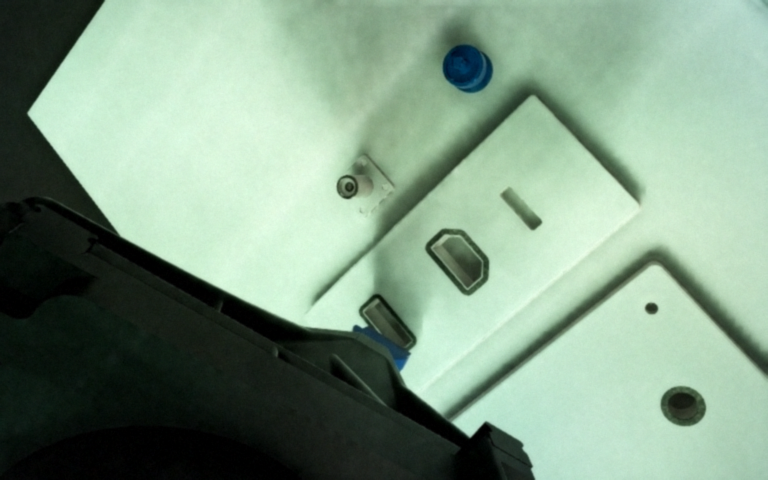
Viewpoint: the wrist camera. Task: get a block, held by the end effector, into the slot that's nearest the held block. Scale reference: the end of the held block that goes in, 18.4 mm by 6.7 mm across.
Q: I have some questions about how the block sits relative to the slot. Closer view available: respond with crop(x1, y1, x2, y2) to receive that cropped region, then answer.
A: crop(320, 260, 480, 420)
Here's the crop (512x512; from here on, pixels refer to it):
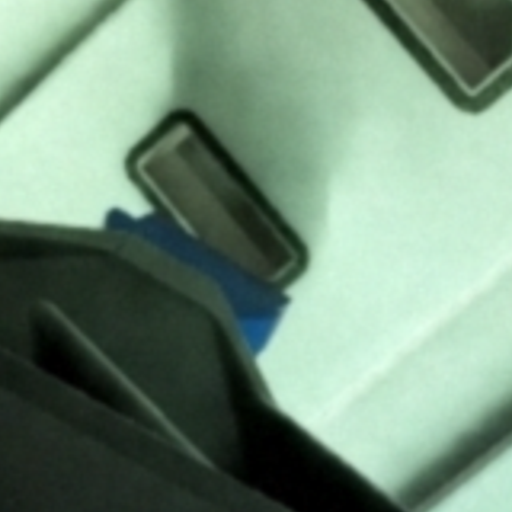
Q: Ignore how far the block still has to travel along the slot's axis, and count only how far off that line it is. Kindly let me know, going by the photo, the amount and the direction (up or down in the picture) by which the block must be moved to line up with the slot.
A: Up, 5 mm
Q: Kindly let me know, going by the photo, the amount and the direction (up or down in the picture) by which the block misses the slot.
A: Down, 5 mm
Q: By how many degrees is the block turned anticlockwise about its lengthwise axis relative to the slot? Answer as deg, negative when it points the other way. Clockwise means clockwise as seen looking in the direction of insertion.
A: 20
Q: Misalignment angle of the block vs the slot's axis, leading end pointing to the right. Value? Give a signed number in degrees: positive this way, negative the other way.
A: 1
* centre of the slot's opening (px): (214, 210)
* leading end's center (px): (209, 279)
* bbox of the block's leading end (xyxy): [127, 209, 293, 350]
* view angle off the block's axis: 24°
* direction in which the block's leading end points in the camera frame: [0.36, -0.04, 0.93]
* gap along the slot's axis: 9 mm
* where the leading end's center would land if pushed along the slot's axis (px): (236, 259)
